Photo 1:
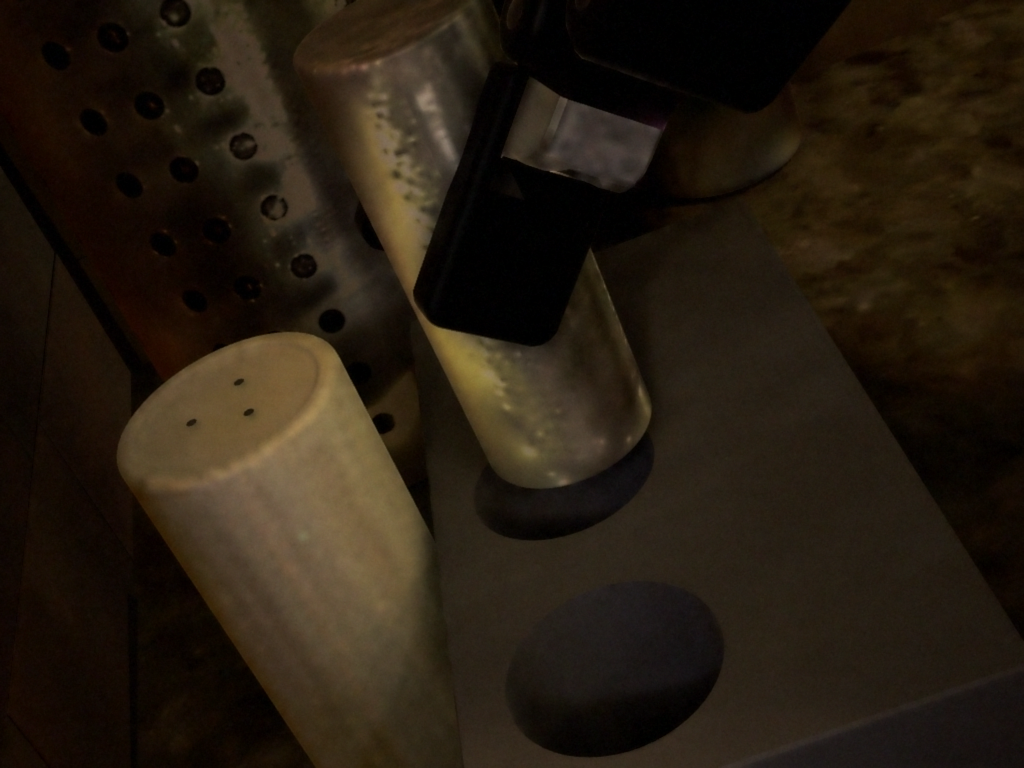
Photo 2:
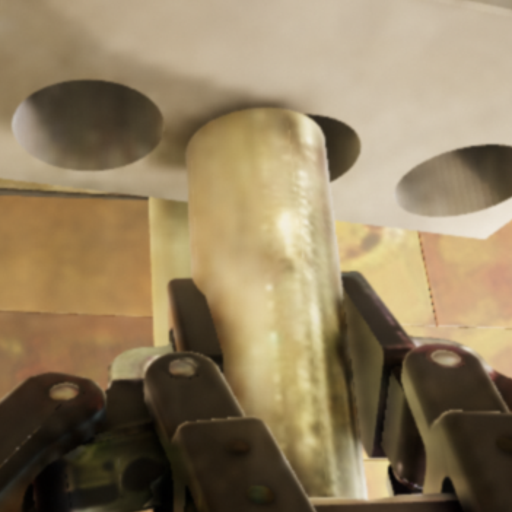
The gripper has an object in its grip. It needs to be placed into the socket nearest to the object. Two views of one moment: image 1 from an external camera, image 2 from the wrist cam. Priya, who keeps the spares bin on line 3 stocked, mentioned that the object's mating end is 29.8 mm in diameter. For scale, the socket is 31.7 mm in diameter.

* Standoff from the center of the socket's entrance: 1 mm
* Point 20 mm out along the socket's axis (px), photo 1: (523, 380)
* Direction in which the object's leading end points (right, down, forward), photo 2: [-0.02, -0.93, 0.37]
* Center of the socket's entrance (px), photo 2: (287, 158)
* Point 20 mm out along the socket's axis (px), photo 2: (296, 236)

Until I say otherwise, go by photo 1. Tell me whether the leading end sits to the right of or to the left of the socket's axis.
Right

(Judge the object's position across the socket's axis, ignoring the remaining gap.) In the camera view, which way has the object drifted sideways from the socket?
To the right

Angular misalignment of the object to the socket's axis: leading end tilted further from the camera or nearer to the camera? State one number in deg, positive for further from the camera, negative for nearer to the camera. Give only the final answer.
0
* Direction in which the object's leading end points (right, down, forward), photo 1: [0.36, 0.77, 0.54]
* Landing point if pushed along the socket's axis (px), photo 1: (571, 434)
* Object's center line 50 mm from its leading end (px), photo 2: (273, 366)
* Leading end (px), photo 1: (570, 431)

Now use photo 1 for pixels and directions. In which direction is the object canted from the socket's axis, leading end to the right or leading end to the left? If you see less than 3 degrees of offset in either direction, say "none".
none

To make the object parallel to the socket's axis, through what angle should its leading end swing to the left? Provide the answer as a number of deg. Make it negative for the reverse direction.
1
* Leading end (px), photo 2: (254, 147)
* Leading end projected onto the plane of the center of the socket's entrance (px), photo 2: (253, 144)
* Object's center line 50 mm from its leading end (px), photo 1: (461, 187)
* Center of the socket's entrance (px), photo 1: (562, 473)

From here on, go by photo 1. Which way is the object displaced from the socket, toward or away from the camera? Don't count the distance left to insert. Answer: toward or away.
away

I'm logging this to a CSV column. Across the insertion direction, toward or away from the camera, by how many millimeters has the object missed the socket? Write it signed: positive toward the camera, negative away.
-9

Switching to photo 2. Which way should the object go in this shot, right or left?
It should go right.
